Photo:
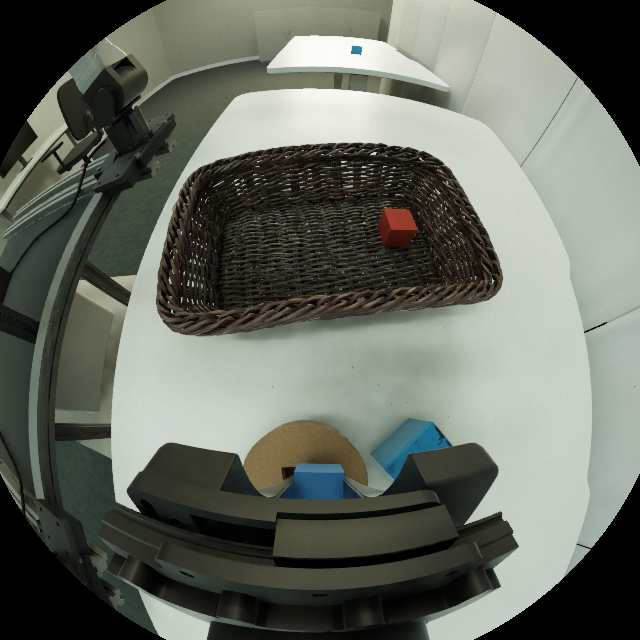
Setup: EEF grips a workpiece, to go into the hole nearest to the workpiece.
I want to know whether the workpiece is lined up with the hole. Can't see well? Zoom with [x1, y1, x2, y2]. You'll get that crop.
[260, 400, 400, 540]
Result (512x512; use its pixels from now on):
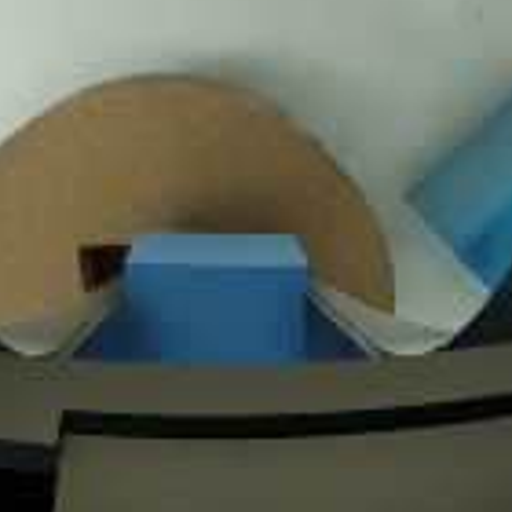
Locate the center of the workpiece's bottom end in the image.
(213,305)
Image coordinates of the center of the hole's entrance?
(160,310)
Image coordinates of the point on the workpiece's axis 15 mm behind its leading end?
(214,326)
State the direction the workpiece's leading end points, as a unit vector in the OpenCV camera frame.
[-0.02, 0.39, 0.92]
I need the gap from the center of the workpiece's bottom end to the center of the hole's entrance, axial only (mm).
12.7
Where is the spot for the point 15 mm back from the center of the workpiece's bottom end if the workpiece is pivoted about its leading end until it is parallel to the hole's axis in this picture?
(214,332)
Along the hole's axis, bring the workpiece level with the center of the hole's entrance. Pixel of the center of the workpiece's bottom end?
(212,284)
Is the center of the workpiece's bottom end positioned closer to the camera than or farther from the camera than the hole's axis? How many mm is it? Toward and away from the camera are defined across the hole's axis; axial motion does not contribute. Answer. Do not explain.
6.5 mm closer
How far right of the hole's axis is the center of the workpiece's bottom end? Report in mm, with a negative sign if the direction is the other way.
+10.2
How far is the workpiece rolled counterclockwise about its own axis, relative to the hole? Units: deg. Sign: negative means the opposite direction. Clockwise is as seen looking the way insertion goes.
-6.8
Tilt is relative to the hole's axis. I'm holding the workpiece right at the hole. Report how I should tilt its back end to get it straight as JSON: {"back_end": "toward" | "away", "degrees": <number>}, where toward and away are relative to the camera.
{"back_end": "away", "degrees": 4.8}
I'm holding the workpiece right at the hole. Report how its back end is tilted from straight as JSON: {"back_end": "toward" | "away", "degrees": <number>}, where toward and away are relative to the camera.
{"back_end": "toward", "degrees": 4.8}
